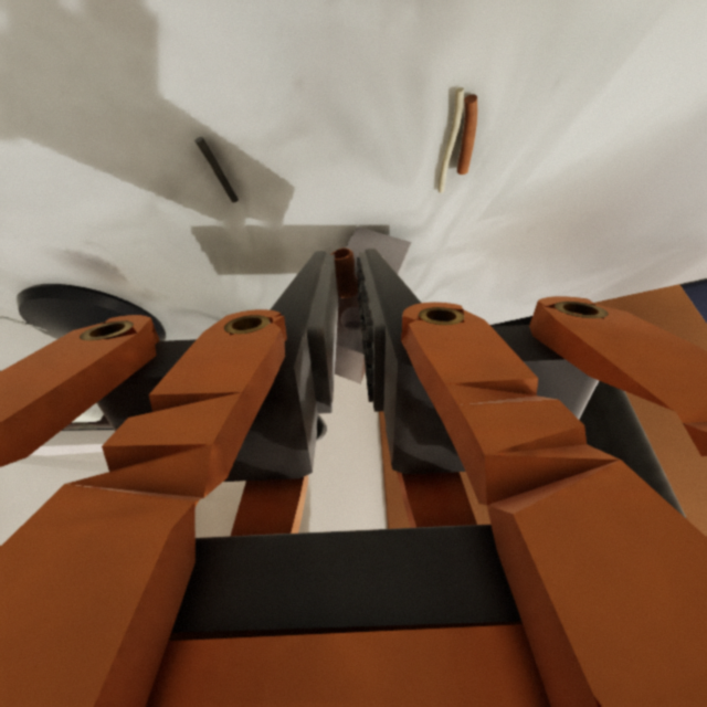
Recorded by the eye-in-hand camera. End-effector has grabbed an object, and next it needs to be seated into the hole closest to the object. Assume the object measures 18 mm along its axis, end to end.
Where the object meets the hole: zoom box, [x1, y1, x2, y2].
[300, 220, 420, 340]
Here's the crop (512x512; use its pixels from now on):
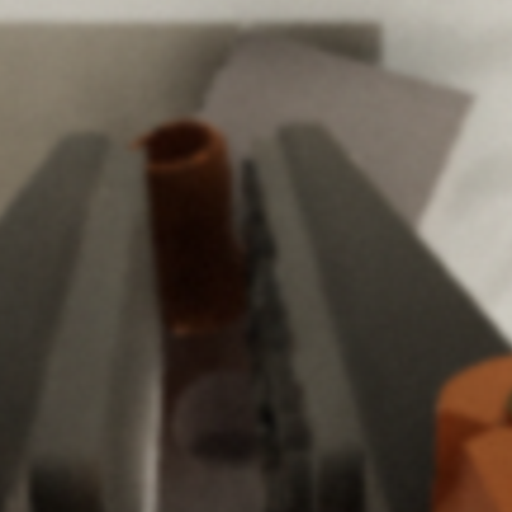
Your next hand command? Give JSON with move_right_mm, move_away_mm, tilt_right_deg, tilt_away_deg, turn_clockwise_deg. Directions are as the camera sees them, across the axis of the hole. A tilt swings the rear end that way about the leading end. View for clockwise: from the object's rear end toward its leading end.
{"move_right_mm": 2.2, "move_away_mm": -9.1, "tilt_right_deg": 8, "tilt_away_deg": -13, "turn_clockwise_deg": 0}
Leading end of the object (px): [207, 311]
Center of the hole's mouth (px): [230, 415]
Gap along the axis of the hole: 3.7 mm
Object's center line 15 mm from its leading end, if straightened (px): [207, 196]
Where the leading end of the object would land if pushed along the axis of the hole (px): [208, 335]
